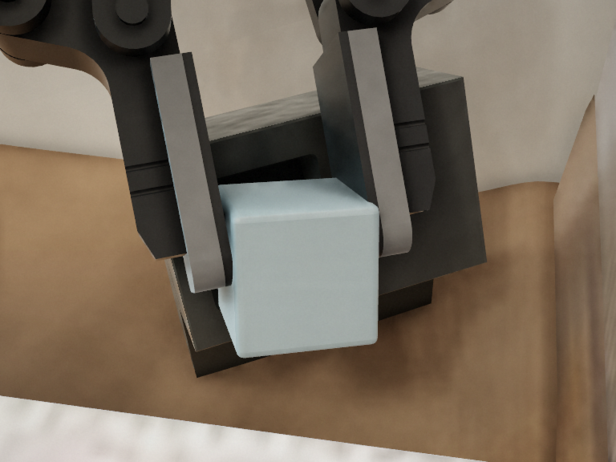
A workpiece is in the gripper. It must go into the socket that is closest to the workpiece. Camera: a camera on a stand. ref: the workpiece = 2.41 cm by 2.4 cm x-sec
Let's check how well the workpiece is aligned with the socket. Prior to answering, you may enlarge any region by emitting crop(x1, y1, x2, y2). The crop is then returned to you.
crop(170, 80, 480, 390)
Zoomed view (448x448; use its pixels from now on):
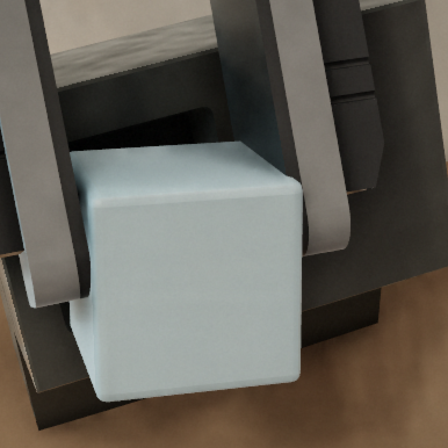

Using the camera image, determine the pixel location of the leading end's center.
(157, 235)

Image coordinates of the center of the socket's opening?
(138, 221)

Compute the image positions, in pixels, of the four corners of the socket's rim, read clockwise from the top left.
(21, 154), (211, 104), (245, 282), (67, 335)

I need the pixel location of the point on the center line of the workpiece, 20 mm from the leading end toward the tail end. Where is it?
(192, 283)

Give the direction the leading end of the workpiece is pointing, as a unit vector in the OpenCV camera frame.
[-0.23, -0.26, 0.94]

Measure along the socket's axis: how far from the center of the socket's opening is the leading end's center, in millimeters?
8 mm

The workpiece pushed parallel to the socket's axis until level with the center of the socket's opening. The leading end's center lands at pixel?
(143, 218)

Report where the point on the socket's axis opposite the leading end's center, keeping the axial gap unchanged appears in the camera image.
(153, 237)

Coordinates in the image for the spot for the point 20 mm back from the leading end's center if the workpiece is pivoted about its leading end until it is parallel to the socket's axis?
(201, 285)

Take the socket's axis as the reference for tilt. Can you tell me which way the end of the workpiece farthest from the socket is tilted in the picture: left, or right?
Left

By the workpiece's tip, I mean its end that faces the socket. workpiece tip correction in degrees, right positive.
-2.9

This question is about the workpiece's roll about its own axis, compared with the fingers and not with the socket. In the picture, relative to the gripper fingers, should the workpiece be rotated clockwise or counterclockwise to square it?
It should be rotated counterclockwise.

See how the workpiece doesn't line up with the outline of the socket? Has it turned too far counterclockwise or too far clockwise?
clockwise

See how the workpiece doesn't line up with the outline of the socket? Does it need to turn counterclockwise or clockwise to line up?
counterclockwise

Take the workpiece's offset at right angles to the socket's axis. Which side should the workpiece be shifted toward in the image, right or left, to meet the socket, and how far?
Left, 1 mm

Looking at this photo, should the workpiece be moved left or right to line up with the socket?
It should be moved left.

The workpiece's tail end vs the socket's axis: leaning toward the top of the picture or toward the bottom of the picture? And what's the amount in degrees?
up, 0.9°

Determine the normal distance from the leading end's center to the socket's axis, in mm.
1 mm
